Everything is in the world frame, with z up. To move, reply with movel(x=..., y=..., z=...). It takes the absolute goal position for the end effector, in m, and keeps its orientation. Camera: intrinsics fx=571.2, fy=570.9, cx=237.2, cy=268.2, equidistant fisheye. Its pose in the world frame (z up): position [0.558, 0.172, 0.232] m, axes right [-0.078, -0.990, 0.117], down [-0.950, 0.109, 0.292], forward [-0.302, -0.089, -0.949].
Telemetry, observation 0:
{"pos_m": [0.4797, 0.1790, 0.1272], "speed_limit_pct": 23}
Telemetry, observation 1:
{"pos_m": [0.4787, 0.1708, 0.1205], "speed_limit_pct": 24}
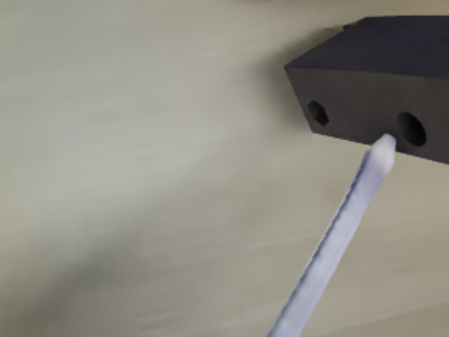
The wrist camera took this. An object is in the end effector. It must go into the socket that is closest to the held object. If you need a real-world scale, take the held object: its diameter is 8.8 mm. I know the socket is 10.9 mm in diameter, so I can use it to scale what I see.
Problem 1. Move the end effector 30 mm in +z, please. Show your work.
Now at [0.4787, 0.1708, 0.1205]
Move by [0.0000, 0.0000, 0.0300]
x: 0.4787 + 0.0000 = 0.4787
y: 0.1708 + 0.0000 = 0.1708
z: 0.1205 + 0.0300 = 0.1505
Final answer: movel(x=0.4787, y=0.1708, z=0.1505)
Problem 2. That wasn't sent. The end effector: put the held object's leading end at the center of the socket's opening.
movel(x=0.4819, y=0.1683, z=0.1304)
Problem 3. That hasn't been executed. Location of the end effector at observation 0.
[0.4797, 0.1790, 0.1272]
